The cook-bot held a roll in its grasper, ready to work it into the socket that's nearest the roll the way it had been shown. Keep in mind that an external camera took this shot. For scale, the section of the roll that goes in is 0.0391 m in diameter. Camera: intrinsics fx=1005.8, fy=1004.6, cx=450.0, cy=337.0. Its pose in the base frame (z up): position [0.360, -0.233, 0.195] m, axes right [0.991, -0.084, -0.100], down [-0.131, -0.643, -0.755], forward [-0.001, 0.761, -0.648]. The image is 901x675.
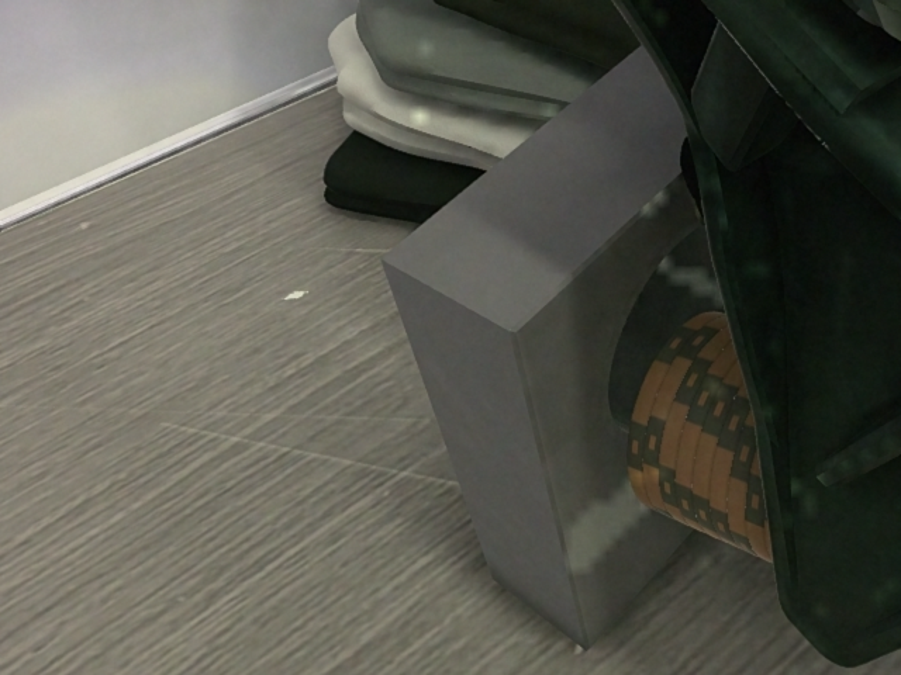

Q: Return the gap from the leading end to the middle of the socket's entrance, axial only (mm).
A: 5
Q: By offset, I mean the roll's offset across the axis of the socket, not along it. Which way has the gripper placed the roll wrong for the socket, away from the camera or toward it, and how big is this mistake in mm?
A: Away from the camera, 9 mm.
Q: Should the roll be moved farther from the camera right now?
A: No
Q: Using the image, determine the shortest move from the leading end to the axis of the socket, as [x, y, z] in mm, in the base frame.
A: [2.6, 2.2, 15.5]
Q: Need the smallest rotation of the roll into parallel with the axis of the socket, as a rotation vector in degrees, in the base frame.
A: [7, 6, -2]
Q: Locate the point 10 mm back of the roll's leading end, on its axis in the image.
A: (736, 428)
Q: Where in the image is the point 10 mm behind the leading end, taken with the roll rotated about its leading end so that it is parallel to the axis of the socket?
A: (734, 436)
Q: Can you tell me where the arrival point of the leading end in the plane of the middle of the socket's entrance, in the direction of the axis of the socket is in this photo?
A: (668, 400)
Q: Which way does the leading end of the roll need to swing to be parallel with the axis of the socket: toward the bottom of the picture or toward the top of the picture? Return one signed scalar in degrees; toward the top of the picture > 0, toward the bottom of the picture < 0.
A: 8
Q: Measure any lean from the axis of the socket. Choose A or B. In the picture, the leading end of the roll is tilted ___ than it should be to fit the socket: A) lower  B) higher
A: A
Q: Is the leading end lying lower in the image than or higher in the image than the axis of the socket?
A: lower
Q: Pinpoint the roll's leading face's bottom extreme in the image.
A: (651, 508)
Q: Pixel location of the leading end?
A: (688, 411)
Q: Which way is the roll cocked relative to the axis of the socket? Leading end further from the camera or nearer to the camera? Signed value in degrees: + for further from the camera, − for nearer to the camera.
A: 5
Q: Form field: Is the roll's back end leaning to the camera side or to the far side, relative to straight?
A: The back end leans 5° to the camera side.
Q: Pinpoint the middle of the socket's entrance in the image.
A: (682, 330)
